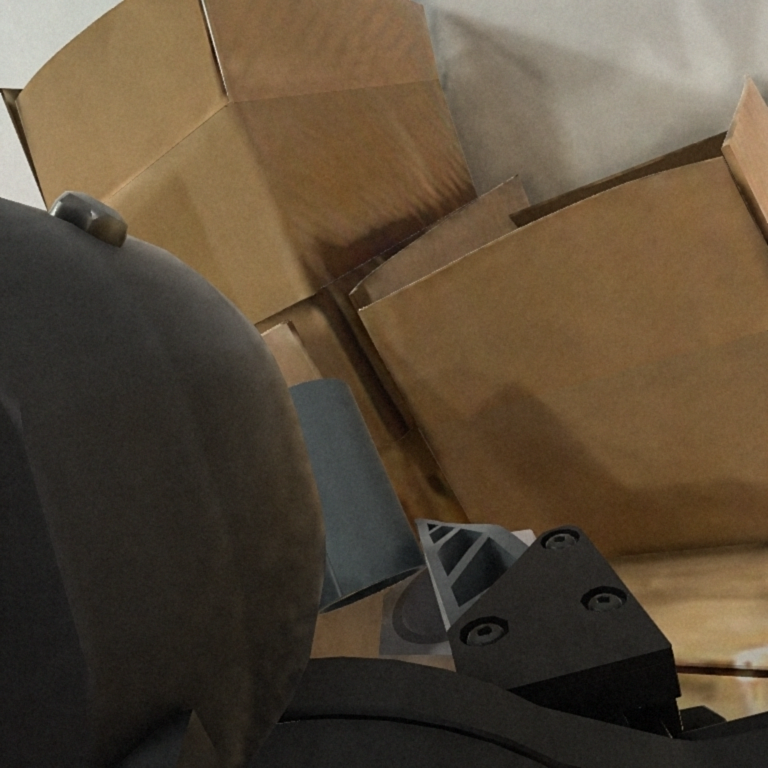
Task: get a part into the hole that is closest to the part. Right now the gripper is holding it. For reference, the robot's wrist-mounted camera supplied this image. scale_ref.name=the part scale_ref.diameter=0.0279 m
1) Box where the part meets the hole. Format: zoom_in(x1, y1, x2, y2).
zoom_in(210, 298, 680, 768)
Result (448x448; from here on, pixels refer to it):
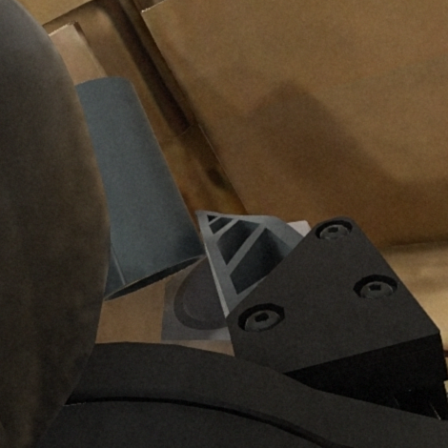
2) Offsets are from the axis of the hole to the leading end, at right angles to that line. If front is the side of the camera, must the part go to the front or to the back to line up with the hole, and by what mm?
To the back, 1 mm.
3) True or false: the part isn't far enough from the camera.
True
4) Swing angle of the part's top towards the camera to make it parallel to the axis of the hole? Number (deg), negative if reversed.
31
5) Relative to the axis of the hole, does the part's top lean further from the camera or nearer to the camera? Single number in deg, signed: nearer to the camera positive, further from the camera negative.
-31
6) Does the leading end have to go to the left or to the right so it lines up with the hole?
right
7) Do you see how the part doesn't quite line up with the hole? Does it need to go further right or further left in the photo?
It needs to go further right.
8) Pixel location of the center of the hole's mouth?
(236, 277)
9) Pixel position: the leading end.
(153, 279)
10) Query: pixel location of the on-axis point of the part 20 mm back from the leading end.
(122, 201)
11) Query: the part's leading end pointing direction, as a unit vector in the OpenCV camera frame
[0.39, 0.85, -0.35]
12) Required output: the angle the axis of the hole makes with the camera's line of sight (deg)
60°
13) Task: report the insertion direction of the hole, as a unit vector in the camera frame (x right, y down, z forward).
[0.47, 0.86, 0.19]
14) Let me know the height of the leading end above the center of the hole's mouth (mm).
12 mm
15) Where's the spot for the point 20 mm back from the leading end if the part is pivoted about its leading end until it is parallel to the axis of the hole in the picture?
(112, 209)
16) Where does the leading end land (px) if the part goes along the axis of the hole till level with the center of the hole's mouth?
(176, 317)
